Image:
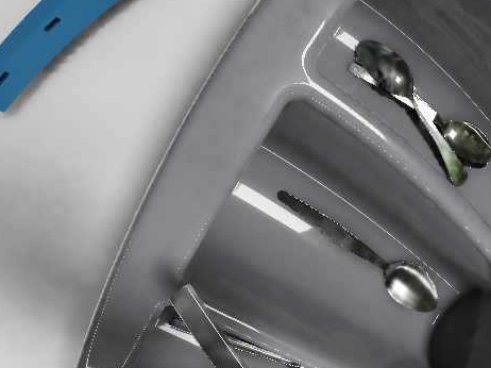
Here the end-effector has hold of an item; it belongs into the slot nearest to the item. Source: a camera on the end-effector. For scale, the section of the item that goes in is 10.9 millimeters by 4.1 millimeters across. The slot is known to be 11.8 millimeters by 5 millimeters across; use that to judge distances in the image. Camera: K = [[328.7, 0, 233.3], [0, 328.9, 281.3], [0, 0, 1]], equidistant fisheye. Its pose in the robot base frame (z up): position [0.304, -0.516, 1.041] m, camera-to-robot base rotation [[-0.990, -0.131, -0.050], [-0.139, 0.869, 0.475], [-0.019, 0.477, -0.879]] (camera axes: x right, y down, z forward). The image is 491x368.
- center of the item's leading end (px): [178, 290]
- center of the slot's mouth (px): [52, 24]
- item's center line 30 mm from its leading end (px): [221, 351]
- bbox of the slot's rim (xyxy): [43, 16, 61, 32]
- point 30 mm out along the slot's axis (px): [61, 46]
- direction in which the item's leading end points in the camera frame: [-0.56, -0.82, -0.12]
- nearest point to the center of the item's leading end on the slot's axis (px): [177, 290]
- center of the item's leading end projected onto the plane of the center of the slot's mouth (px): [52, 23]
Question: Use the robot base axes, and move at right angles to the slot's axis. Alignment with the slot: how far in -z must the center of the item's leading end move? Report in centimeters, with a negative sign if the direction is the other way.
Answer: 0.02
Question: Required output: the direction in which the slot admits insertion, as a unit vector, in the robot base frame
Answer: [0.59, -0.65, -0.47]
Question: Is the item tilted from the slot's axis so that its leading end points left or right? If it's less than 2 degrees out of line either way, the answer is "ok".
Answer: left
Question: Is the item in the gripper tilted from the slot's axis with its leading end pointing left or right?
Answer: left
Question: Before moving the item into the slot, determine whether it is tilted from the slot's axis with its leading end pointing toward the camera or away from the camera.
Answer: toward
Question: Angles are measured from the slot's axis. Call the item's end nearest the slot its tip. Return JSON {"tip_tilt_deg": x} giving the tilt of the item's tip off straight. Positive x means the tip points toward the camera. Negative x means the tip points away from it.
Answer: {"tip_tilt_deg": 10}
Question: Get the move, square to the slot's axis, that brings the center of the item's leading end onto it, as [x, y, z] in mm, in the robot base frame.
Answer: [0.4, 0.5, -0.2]
